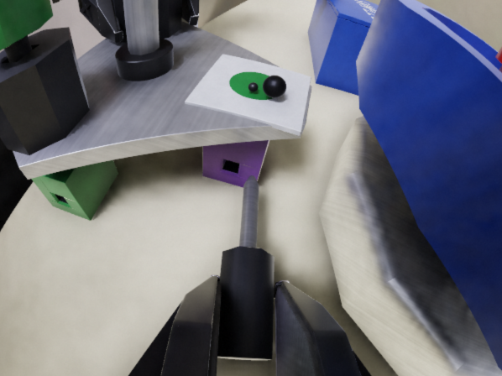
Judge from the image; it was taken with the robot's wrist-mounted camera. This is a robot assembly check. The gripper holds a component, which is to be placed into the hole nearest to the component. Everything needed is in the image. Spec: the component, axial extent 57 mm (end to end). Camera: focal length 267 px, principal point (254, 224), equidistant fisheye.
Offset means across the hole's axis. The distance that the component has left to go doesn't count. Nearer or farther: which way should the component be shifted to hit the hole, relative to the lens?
Farther

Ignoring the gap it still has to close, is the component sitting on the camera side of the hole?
Yes

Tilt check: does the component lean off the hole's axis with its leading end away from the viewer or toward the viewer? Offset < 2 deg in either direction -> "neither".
away

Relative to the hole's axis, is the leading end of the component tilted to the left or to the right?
left

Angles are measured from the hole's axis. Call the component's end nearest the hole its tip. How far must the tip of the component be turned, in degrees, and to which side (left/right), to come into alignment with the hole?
11 degrees, right
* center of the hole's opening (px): (230, 167)
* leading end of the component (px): (252, 176)
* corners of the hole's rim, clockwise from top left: (222, 159), (239, 164), (237, 174), (222, 170)
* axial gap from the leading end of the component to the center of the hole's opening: 6.5 mm
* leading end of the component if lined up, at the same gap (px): (225, 180)
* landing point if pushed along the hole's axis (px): (256, 163)
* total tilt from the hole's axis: 12 deg
